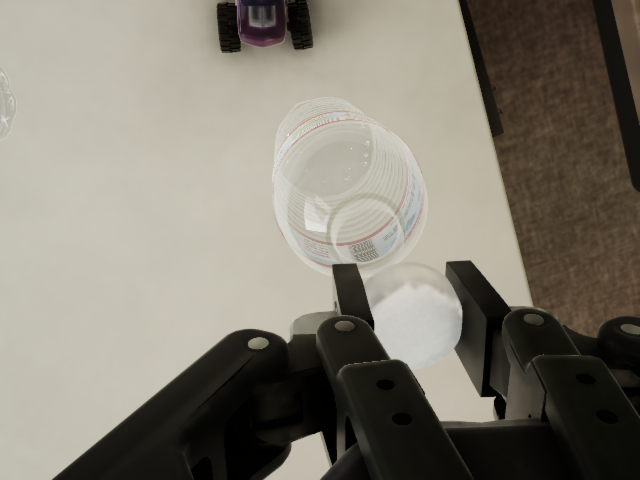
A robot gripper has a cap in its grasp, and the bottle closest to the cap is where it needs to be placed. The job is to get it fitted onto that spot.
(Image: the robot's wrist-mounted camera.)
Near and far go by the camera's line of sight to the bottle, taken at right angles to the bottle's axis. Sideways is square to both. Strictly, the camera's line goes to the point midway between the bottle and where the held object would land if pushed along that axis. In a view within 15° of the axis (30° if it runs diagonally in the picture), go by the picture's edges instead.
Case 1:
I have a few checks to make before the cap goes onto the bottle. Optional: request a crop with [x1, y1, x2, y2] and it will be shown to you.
[280, 160, 500, 380]
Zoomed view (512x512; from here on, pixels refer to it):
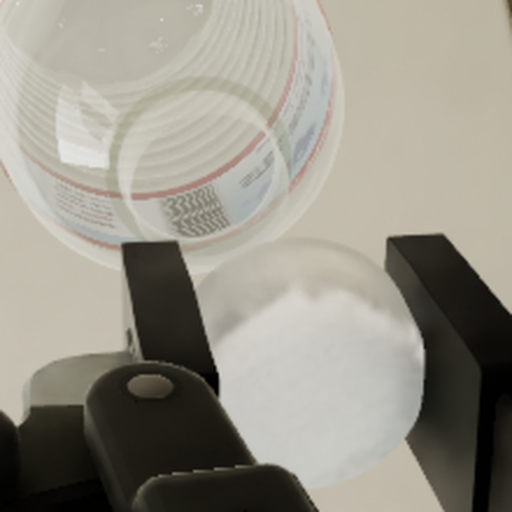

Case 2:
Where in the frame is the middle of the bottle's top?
[210, 191]

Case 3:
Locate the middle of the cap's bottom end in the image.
[290, 342]

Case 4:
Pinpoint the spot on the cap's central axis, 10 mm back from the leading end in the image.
[307, 386]

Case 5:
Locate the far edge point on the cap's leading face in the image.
[334, 431]

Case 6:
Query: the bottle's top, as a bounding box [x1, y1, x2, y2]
[130, 113, 289, 266]

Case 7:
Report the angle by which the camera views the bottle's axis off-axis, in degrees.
21.0°

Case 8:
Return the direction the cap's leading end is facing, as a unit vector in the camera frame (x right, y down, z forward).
[-0.06, -0.39, 0.92]

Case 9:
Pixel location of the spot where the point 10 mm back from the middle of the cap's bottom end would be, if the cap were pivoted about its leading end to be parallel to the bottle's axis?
[309, 380]

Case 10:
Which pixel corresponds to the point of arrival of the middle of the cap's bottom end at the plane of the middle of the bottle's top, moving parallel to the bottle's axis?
[243, 246]

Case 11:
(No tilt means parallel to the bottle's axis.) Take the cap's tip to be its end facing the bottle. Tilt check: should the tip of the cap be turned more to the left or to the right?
left

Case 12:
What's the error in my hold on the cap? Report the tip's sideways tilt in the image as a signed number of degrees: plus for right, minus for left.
2.6°

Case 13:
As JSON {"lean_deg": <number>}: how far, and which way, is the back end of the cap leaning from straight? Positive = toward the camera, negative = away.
{"lean_deg": -3.3}

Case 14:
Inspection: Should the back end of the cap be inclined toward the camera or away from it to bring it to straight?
The back end should be inclined 3.3° toward the camera.

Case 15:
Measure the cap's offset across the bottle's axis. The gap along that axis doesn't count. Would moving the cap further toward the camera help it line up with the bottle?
Yes

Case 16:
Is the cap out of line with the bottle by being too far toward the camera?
No

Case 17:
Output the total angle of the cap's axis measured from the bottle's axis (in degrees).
4.2°
